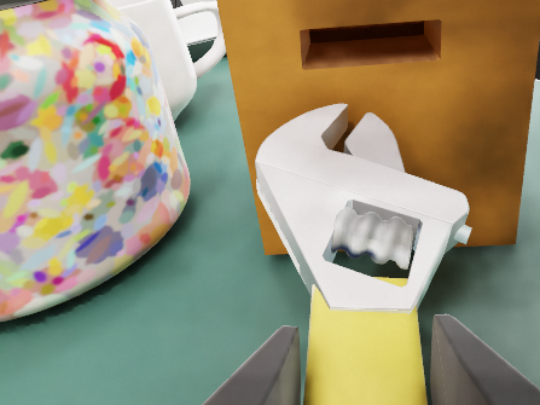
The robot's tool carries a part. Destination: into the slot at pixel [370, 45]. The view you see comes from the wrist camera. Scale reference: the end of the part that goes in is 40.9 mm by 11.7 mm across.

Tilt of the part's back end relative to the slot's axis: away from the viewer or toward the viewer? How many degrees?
away, 13°
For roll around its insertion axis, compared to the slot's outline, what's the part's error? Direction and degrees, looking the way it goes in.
Clockwise 6°
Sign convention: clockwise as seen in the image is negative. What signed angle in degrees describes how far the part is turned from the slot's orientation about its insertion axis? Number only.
-6
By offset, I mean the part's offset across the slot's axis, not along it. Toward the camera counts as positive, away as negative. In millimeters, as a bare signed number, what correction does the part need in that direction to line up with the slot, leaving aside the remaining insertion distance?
20.2
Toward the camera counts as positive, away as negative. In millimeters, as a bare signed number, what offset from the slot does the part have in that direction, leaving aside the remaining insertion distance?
-20.2
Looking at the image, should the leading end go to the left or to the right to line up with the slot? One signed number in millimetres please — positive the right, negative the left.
+10.4
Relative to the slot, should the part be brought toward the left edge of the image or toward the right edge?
It should be brought toward the right edge.
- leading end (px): (338, 115)
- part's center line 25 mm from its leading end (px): (335, 174)
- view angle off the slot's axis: 16°
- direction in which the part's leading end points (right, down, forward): [0.04, -0.61, 0.79]
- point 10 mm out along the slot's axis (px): (371, 55)
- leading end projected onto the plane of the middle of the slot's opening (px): (338, 109)
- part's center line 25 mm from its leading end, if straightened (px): (336, 156)
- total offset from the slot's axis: 22.7 mm
